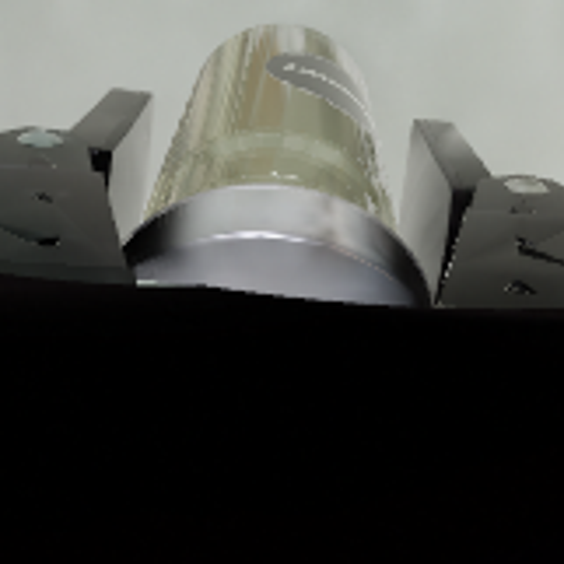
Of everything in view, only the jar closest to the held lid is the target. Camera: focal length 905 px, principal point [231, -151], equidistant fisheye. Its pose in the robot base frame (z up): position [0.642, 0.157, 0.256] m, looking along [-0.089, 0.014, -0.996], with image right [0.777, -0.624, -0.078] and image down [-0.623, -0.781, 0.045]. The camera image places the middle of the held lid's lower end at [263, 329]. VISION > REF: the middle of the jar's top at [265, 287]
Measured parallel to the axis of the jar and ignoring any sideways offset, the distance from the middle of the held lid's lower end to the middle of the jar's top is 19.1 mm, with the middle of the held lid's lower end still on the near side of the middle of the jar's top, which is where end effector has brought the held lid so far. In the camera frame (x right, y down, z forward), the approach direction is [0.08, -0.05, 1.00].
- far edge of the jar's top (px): [256, 385]
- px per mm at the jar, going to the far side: 5.4
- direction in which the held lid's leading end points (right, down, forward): [0.06, -0.06, 1.00]
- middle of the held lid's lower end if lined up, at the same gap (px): [259, 355]
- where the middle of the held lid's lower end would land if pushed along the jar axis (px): [269, 262]
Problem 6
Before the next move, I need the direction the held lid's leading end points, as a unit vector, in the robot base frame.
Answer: [0.00, 0.02, -1.00]
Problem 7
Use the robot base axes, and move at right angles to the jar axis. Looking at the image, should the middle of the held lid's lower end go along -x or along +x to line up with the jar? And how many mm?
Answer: 3.2 mm -x
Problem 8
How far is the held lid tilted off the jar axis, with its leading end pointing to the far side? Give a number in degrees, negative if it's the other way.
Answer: -1
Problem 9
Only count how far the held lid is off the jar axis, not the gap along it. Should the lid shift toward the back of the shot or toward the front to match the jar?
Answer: Toward the back
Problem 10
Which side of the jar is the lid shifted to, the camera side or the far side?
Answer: The camera side, 4.5 mm.
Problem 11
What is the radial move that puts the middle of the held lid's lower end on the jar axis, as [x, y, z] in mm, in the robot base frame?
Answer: [-3.2, -3.1, 0.0]
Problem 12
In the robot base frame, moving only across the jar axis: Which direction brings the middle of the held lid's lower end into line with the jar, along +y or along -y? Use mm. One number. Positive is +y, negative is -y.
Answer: -3.1
